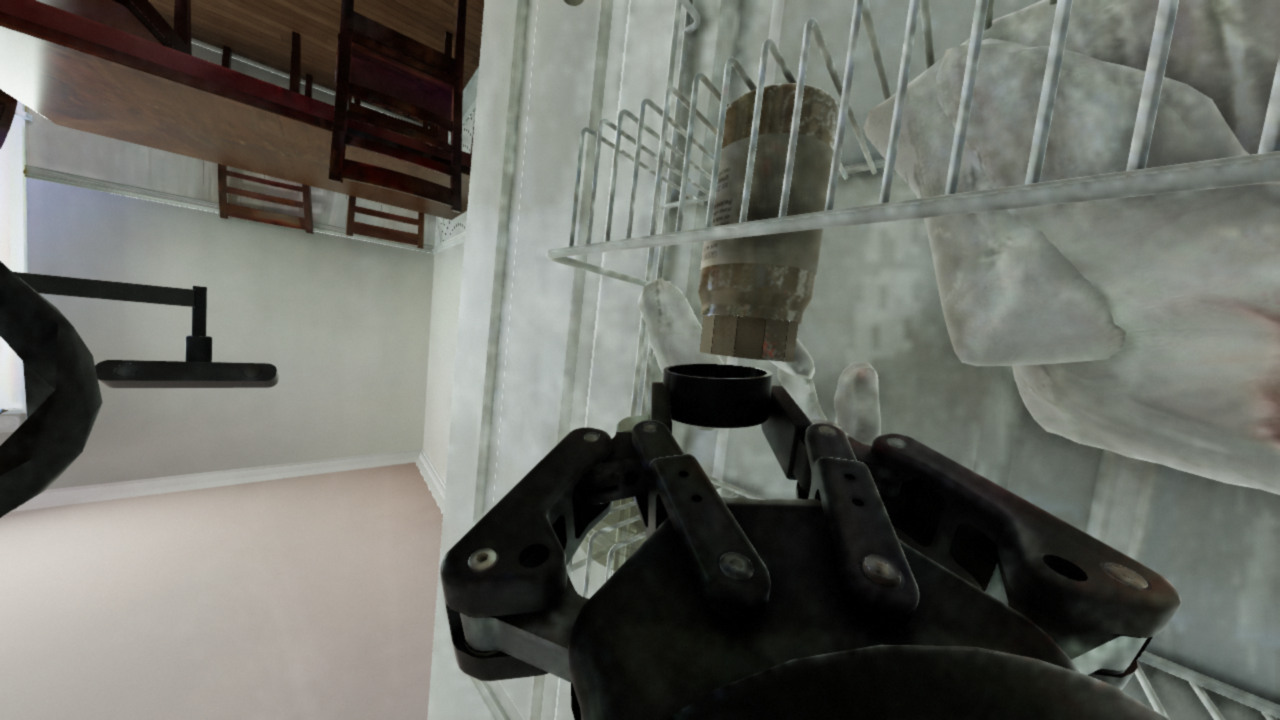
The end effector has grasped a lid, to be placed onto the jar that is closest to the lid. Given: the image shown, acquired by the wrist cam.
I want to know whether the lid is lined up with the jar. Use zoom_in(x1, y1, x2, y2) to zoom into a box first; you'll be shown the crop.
zoom_in(560, 210, 840, 490)
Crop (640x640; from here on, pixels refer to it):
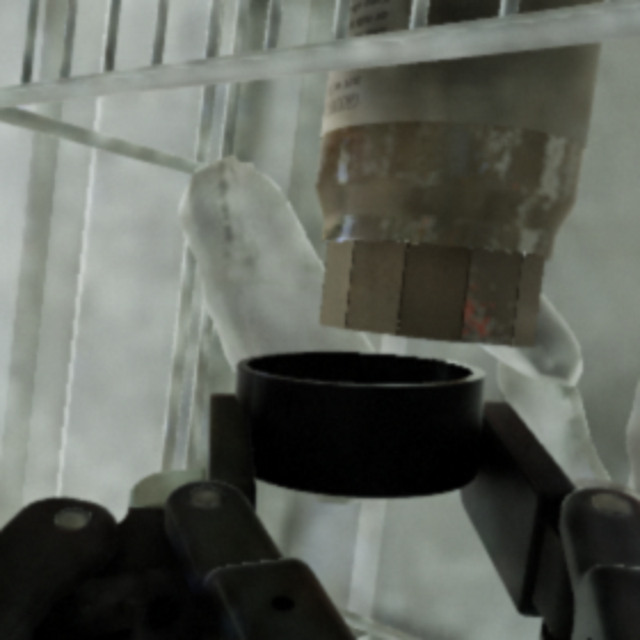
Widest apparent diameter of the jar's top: 213 px
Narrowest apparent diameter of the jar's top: 9 px
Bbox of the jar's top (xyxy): [320, 323, 531, 349]
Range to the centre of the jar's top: 17.0 cm
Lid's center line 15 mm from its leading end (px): [354, 446]
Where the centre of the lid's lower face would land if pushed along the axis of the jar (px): [361, 330]
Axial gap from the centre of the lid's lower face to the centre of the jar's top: 6.7 mm
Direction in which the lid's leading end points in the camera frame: [0.01, -0.99, -0.12]
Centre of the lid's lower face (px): [357, 366]
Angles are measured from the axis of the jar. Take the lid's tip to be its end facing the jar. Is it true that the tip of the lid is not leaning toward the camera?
No
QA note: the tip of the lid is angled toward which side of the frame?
Left
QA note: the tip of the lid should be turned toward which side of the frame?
Right
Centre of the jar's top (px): [422, 335]
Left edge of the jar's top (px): [318, 324]
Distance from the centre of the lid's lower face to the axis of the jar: 12.8 mm
